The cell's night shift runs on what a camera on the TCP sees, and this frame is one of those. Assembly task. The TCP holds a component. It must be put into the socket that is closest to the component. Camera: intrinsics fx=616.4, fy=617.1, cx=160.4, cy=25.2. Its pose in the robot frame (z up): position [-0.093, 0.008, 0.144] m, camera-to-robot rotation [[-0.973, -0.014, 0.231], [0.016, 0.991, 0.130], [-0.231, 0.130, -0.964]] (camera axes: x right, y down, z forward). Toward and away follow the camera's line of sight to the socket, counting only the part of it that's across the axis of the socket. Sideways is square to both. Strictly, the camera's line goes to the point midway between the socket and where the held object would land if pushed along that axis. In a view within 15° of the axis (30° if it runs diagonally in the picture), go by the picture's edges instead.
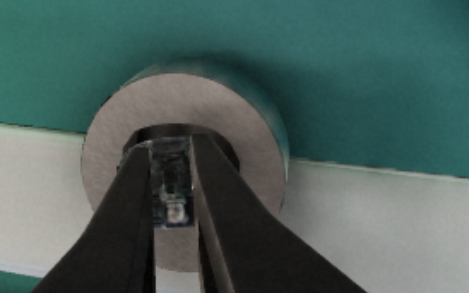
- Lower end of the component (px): (173,182)
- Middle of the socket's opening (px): (178,174)
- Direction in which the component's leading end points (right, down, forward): [-0.02, -0.25, 0.97]
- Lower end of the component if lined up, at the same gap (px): (175,181)
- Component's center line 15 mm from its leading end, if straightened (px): (156,212)
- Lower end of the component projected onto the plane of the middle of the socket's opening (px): (177,175)
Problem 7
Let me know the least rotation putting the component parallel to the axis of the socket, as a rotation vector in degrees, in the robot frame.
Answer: [7, 14, 0]
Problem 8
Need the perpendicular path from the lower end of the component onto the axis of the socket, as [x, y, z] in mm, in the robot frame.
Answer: [-0.4, -0.2, 0.0]
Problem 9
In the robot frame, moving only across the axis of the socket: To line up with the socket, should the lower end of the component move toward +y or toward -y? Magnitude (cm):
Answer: 0.02 cm -y
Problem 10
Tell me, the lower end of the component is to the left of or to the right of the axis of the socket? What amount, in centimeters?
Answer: 0.03 cm left
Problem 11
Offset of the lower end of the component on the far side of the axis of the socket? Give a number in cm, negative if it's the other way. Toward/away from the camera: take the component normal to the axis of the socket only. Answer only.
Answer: +0.04
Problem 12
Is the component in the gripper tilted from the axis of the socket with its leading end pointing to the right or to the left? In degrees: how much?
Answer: 16° left
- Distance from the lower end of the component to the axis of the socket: 0.05 cm
